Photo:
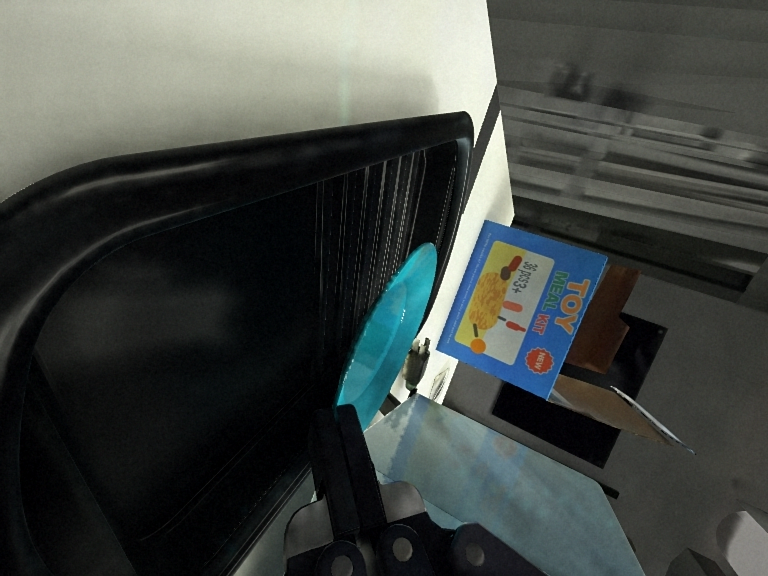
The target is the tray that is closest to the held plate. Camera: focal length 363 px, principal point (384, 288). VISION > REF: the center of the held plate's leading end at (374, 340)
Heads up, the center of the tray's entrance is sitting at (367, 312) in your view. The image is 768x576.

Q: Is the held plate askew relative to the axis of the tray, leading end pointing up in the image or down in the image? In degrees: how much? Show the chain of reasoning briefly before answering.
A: Leading end at (374, 340)
10 mm back along its center line: (393, 349)
If it were straight, that would be at (393, 348)
The difference has a component of 0.4 px down in the image
At about 2.27 px/mm, that's 0.4 / 2.27 = 0.2 mm
Its back end leans asin(0.2 / 10) = 1° that way, so its leading end points up in the image
Final answer: Up, 1 degree
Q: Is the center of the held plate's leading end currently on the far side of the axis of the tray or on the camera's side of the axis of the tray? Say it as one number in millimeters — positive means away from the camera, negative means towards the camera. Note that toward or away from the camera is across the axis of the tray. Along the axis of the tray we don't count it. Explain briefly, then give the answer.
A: Leading end at (374, 340), tray at (367, 312)
Gap along the axis ≈ 5.7 mm
Pushed straight in, it lands at (363, 335)
Its miss has a component of 5.2 px away from the camera
Scale that way ≈ 0.79 px/mm
Offset = 5.2 / 0.79 = 6.6 mm
Final answer: 6.6
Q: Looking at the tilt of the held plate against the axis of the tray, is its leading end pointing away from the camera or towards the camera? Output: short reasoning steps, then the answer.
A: If it were straight, the held plate would be seen about 71° from end-on
It's seen about 76° from end-on
Its back end leans 76 - 71 = 5° away from the camera, so its leading end points towards the camera
Final answer: Towards
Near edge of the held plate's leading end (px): (352, 333)
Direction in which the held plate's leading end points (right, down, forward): [-0.88, -0.38, 0.28]
